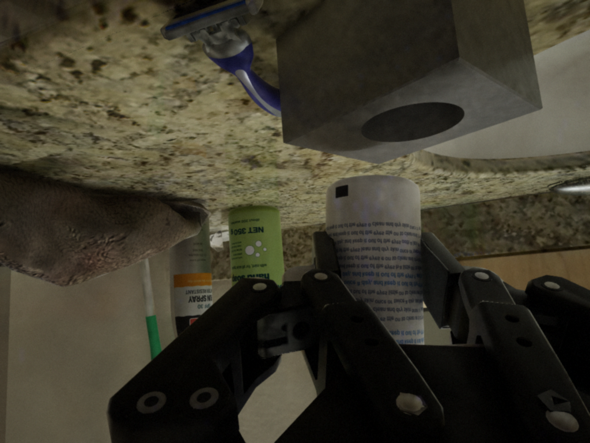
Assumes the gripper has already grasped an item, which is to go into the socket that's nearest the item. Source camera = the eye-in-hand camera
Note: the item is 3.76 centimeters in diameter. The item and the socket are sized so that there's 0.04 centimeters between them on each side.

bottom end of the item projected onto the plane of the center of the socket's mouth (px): [367, 140]
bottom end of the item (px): [371, 184]
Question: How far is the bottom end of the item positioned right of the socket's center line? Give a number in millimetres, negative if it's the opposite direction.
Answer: -18
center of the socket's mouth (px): [411, 124]
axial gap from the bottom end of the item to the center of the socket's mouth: 19 mm
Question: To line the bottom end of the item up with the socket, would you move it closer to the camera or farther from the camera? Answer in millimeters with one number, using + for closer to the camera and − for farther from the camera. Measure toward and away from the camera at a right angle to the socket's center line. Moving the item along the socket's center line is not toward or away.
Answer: 10
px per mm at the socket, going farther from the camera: 0.9
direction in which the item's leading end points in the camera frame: [0.02, -0.99, 0.16]
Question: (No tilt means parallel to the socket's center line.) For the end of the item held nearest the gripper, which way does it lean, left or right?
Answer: left
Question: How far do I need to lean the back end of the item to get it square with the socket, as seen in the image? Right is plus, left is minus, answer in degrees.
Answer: 5°
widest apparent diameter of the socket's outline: 105 px
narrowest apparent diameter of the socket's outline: 35 px
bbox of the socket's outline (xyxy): [361, 102, 464, 142]
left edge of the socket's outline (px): [361, 132]
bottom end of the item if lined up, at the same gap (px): [417, 172]
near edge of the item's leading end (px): [368, 173]
